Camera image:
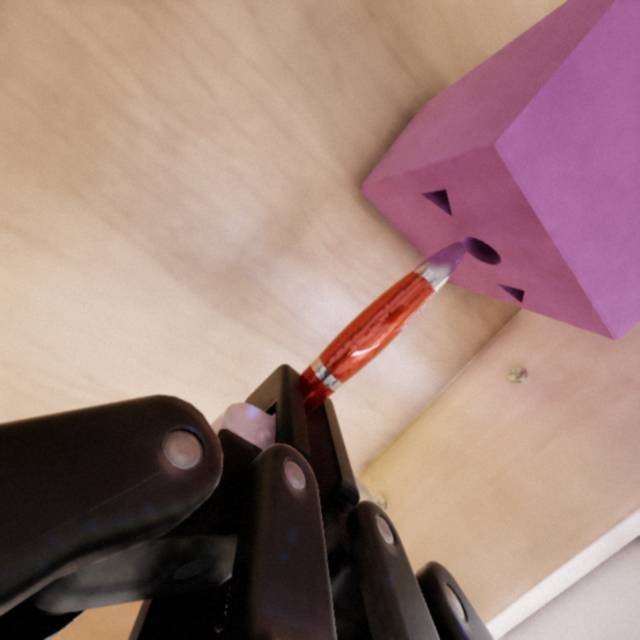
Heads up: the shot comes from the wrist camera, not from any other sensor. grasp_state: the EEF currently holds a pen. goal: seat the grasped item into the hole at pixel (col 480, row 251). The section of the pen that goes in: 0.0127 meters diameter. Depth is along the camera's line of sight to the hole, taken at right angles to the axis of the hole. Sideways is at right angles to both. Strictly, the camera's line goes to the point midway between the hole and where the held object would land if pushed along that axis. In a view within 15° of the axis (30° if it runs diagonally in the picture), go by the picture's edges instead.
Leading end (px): (461, 245)
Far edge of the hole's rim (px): (474, 256)
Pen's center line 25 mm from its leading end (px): (398, 306)
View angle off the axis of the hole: 69°
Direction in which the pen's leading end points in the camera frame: [0.71, -0.70, -0.12]
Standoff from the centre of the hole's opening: 5.0 mm
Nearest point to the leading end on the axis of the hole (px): (468, 263)
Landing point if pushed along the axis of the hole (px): (474, 231)
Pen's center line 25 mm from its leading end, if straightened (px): (403, 311)

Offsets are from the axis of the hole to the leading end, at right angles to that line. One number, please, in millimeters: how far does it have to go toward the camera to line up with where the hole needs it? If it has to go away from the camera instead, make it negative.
-8.9 mm

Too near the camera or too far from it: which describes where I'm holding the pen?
Too near the camera.

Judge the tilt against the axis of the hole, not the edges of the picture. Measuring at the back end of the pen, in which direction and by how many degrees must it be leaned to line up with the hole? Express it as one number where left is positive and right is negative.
-5°

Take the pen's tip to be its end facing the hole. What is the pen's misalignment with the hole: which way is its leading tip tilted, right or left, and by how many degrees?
Right, 5 degrees

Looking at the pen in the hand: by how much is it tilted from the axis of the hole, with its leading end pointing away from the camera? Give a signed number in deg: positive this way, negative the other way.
4

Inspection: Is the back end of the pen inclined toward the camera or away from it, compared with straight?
The back end is inclined 4° toward the camera.
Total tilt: 7°
